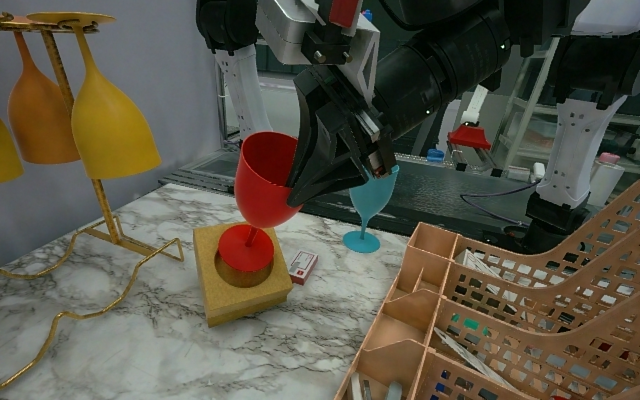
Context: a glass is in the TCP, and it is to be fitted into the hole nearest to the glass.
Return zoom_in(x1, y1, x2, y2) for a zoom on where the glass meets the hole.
zoom_in(150, 140, 340, 330)
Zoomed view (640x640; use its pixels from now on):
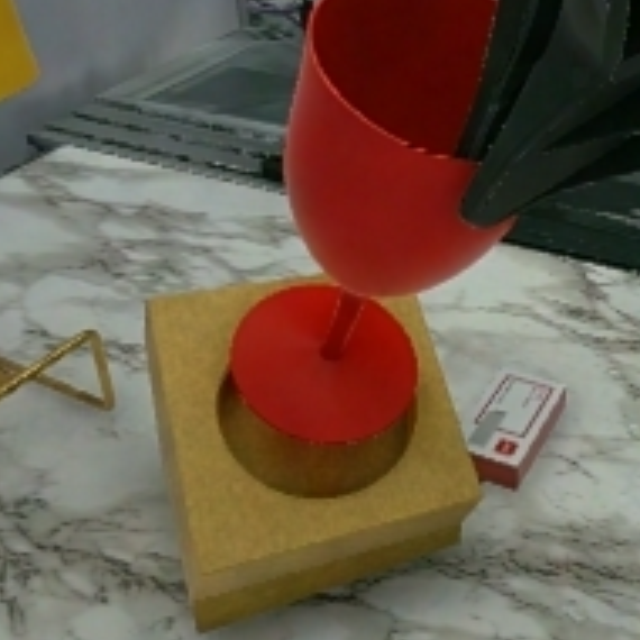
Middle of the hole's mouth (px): x=320, y=401
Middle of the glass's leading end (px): x=327, y=361
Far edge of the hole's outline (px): x=352, y=321
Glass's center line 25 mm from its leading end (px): x=341, y=326
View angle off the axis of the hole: 25 deg
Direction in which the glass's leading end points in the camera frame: [-0.39, 0.65, 0.66]
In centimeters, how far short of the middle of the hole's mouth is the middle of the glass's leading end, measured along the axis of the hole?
Hard to tell from this far: about 0.4 to 4.8 cm. A closer look would help.
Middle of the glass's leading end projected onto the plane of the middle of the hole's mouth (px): x=322, y=372
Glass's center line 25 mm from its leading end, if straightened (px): x=338, y=332
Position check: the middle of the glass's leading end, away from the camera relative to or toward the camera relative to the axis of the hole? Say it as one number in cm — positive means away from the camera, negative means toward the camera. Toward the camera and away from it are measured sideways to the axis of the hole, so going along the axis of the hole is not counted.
1.3
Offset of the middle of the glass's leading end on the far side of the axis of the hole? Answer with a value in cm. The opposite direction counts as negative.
1.3
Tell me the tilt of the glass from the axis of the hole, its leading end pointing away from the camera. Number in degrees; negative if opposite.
-7
